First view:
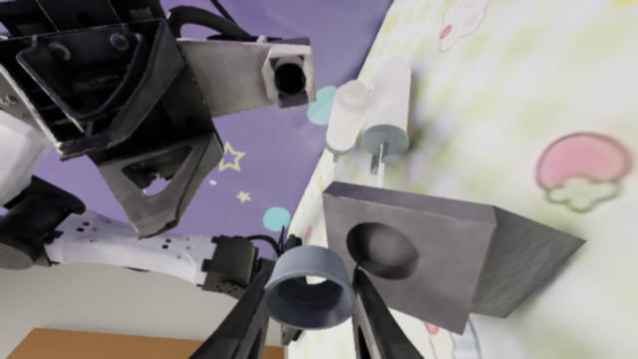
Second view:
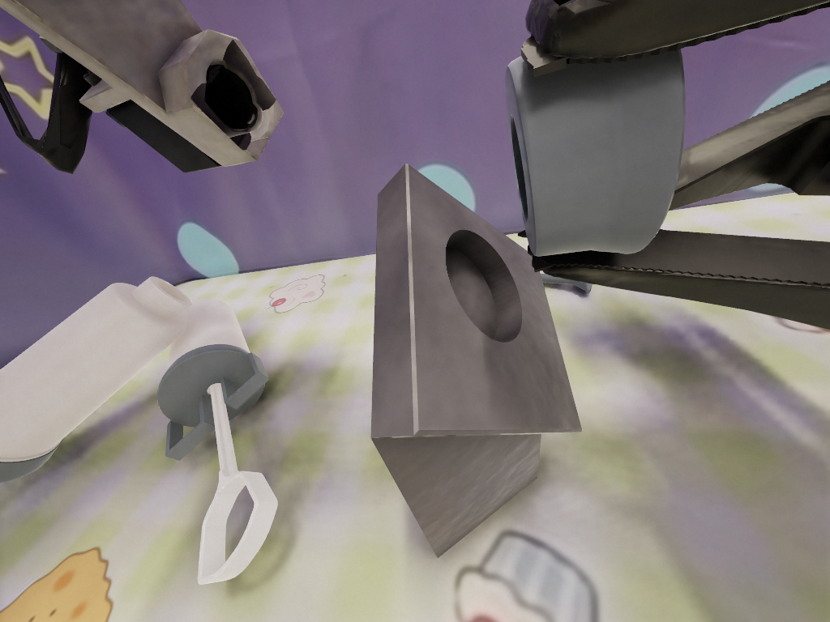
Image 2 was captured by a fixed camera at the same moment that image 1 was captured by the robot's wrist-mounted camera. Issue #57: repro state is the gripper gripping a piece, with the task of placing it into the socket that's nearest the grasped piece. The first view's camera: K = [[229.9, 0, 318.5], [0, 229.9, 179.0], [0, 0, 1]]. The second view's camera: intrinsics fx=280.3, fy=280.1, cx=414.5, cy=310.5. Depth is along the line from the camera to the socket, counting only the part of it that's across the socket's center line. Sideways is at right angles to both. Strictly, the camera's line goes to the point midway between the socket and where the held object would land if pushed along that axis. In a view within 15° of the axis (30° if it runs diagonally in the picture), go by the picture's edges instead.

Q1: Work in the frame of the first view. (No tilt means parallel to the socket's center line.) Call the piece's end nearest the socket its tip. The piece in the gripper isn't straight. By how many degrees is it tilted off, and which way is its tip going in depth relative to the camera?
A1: 8°, tip away from the camera

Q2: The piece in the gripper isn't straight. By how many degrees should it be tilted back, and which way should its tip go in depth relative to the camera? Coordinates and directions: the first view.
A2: 8°, tip toward the camera

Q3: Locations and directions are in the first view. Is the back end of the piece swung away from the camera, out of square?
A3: No

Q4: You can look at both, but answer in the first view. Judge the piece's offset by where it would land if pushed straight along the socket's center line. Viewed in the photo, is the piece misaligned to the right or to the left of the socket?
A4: Left

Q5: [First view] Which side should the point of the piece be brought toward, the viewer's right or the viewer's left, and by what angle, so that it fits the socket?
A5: The viewer's right, 26°
